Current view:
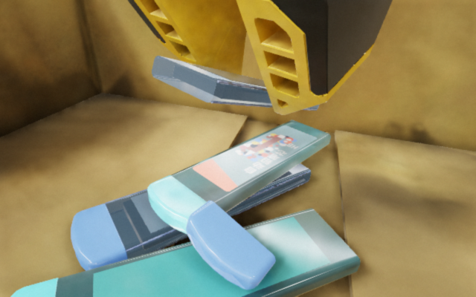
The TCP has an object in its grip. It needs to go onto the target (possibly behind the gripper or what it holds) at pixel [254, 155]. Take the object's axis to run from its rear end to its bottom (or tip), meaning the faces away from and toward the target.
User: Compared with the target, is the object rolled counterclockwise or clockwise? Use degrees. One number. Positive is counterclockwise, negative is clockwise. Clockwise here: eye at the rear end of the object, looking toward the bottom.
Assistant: 4
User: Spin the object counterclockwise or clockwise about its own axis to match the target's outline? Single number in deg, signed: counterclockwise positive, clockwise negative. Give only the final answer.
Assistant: -4
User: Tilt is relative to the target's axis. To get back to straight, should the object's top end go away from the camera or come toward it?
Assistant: Toward
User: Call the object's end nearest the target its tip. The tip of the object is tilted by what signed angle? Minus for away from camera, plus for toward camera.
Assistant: +12°
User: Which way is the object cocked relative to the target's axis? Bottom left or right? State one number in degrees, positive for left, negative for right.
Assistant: 13
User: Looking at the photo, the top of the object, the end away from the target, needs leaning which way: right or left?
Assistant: left
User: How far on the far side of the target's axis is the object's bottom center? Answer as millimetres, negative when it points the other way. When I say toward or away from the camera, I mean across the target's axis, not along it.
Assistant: 6
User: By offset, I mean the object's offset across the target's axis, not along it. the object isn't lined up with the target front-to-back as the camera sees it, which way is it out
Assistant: back, away from the camera
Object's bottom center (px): (254, 98)
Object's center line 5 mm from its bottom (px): (257, 88)
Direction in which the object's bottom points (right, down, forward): [-0.30, 0.90, 0.31]
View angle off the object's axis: 83°
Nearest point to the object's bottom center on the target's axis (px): (259, 103)
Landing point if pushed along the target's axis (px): (249, 149)
